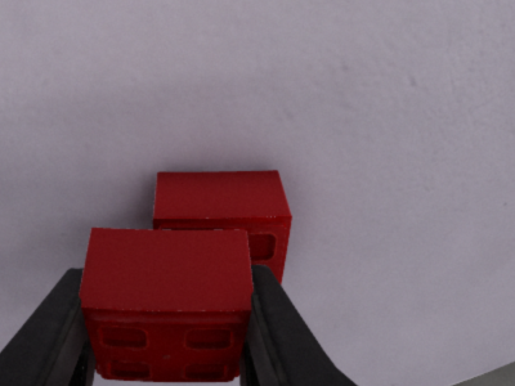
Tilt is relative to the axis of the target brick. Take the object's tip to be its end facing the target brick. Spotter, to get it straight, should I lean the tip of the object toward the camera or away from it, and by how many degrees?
Away from the camera, 10.3°

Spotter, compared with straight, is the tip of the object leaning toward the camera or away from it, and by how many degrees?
Toward the camera, 10.3°

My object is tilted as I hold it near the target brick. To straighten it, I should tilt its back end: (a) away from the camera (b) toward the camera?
b

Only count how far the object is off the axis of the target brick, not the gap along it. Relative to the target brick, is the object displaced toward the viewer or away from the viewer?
Toward the viewer

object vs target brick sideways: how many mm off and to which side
12 mm, left
